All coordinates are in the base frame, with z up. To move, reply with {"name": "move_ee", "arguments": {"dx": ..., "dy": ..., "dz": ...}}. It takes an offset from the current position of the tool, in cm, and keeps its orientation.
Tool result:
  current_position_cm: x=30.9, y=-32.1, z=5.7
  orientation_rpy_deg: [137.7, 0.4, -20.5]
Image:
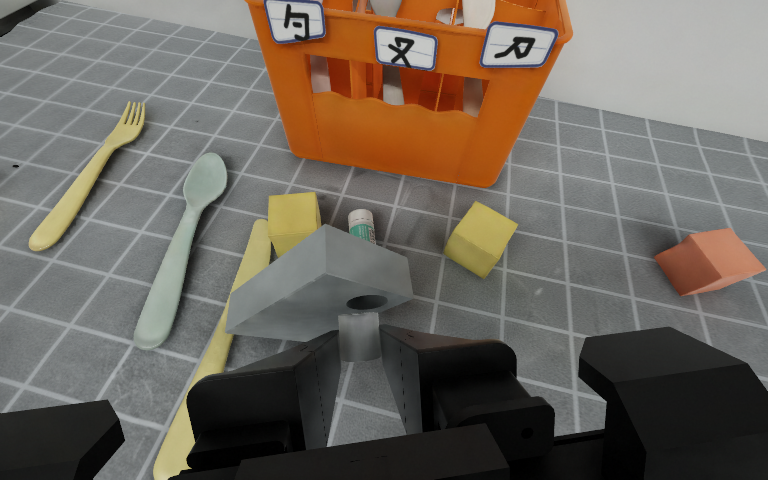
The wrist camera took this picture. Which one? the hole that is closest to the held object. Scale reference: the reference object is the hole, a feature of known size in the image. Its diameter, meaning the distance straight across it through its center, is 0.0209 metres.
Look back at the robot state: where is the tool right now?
x=30.9, y=-32.1, z=5.7
